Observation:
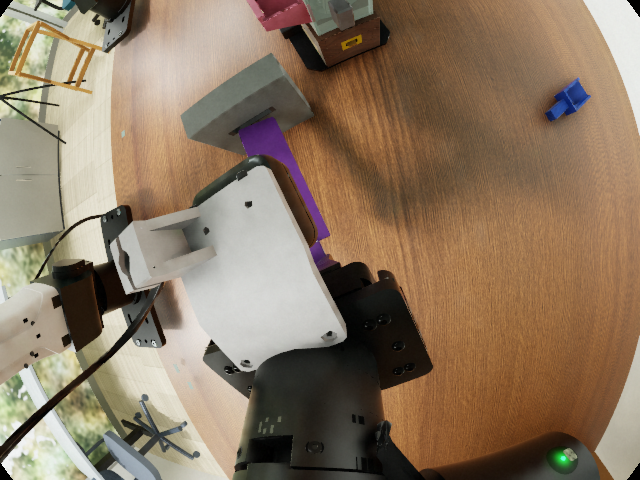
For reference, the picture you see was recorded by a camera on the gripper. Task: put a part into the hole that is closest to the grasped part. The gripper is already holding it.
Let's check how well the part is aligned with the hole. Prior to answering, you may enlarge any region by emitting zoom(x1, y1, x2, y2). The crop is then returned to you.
zoom(220, 80, 320, 180)
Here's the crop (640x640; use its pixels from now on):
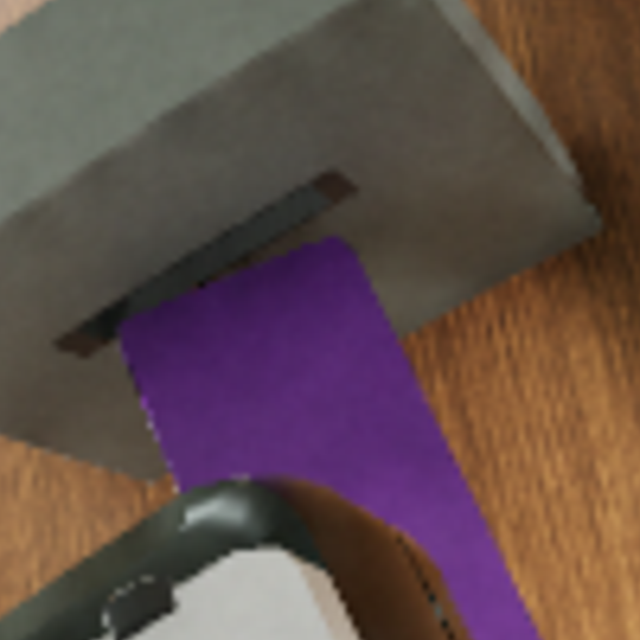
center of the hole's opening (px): (202, 265)

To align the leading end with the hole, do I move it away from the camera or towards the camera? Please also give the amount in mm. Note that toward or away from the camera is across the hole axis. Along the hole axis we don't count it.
0 mm
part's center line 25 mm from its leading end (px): (292, 423)

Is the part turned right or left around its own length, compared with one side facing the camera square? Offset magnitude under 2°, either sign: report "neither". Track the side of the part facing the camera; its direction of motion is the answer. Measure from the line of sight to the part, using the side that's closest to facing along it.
right
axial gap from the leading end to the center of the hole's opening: 3 mm
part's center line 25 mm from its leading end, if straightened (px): (296, 430)
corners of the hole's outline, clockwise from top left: (75, 330), (309, 184), (332, 203), (104, 343)

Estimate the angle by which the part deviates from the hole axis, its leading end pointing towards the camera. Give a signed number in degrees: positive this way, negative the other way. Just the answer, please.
-7
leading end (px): (227, 278)

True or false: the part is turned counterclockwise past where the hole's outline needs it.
False

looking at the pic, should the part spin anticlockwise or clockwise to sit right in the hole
anticlockwise
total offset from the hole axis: 2 mm
